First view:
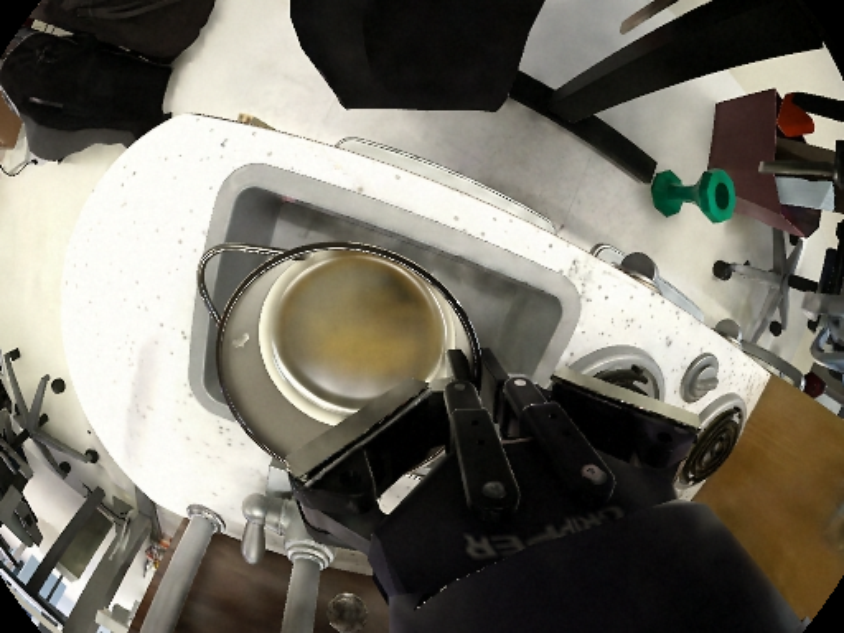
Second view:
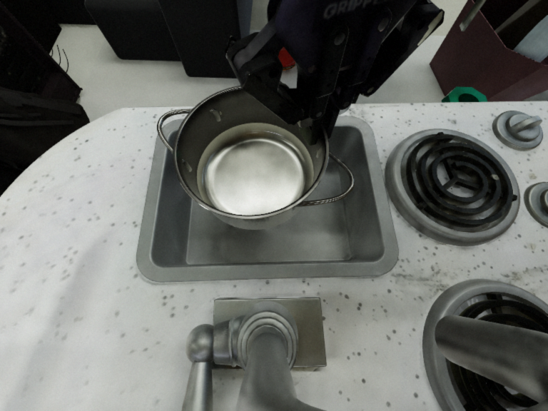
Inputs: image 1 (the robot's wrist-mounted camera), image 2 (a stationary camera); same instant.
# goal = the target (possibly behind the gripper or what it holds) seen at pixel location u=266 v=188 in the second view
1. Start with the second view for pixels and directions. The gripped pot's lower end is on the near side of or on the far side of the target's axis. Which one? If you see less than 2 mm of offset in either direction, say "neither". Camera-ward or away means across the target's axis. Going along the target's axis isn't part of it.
Far side

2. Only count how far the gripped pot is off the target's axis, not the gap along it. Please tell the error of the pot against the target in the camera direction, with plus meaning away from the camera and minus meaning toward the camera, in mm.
+11.6 mm
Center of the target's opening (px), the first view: (368, 355)
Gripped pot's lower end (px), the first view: (357, 337)
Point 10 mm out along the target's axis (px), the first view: (367, 362)
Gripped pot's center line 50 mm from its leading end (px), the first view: (346, 375)
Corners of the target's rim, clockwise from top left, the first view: (239, 181), (569, 302), (473, 477), (201, 394)
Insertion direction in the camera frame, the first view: [-0.07, -0.31, 0.95]
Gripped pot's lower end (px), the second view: (256, 178)
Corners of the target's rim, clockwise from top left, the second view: (169, 128), (360, 125), (386, 261), (147, 267)
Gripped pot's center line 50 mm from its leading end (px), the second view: (253, 151)
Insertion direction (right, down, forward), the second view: [-0.01, 0.35, 0.94]

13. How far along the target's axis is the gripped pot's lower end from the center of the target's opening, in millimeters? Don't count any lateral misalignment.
Hard to tell from this far: probably 0 to 13 mm. A closer look would help.
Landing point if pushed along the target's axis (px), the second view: (257, 179)
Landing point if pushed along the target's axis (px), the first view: (358, 335)
